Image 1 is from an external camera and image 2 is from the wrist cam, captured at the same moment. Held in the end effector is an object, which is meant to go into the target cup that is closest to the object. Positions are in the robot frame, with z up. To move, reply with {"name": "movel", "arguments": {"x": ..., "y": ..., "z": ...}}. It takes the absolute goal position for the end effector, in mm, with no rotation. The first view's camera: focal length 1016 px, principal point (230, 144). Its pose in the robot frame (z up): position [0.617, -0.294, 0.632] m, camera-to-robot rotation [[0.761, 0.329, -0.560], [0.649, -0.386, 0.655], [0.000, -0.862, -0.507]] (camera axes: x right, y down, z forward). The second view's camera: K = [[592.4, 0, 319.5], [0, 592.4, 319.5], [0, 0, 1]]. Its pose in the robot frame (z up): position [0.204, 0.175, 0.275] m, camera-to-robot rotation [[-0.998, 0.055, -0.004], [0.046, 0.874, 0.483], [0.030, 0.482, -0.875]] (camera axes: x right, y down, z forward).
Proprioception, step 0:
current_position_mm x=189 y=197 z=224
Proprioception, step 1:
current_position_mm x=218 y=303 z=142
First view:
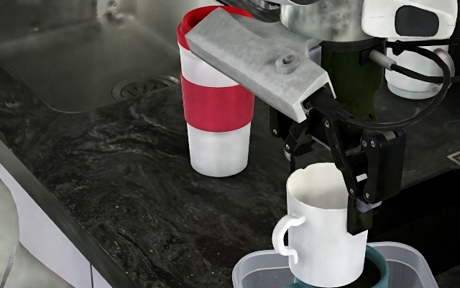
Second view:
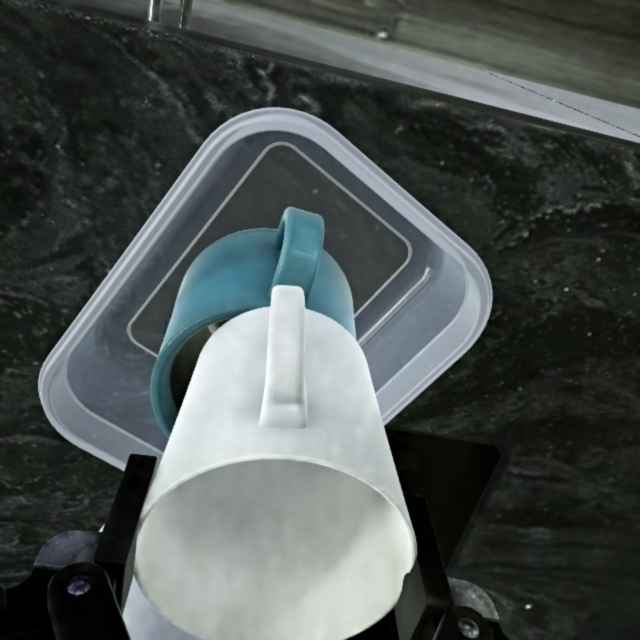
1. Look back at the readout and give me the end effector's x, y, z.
x=218 y=303 z=142
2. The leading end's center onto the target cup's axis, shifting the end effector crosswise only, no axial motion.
{"name": "movel", "arguments": {"x": 229, "y": 312, "z": 142}}
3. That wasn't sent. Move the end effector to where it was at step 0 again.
{"name": "movel", "arguments": {"x": 189, "y": 197, "z": 224}}
